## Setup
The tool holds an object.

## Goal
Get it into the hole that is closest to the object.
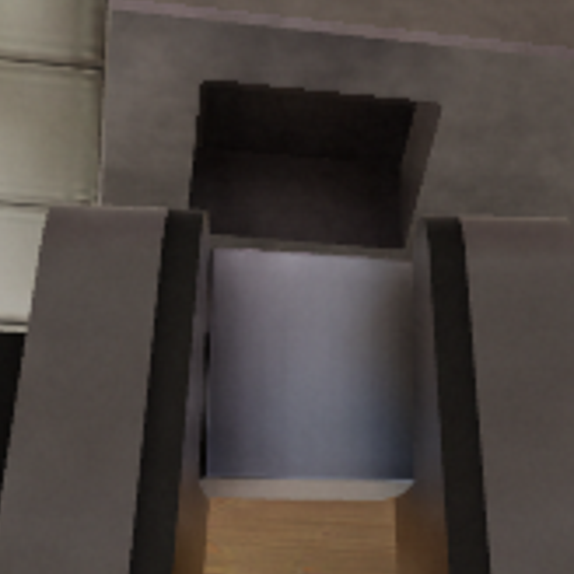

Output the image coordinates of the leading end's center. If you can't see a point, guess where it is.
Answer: x=304, y=277

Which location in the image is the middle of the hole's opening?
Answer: x=309, y=170

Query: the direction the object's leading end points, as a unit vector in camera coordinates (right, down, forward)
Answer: [-0.01, -0.97, 0.23]

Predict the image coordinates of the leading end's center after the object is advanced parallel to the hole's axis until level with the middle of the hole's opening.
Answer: x=305, y=169

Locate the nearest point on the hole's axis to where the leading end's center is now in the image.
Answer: x=308, y=277

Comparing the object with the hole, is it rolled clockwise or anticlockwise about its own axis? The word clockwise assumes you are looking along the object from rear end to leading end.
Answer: Clockwise

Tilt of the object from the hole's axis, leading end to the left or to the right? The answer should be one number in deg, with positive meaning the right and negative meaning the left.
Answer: 0

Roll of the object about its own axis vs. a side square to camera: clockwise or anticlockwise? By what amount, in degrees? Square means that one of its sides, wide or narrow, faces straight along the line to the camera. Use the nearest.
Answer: 12° clockwise

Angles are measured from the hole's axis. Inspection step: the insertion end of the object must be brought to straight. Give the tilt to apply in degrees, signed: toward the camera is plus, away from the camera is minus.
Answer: -26°

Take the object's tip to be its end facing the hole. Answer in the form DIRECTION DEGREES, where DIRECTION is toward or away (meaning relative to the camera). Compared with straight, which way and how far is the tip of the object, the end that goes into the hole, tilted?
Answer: toward 26

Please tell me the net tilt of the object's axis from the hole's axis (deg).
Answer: 26
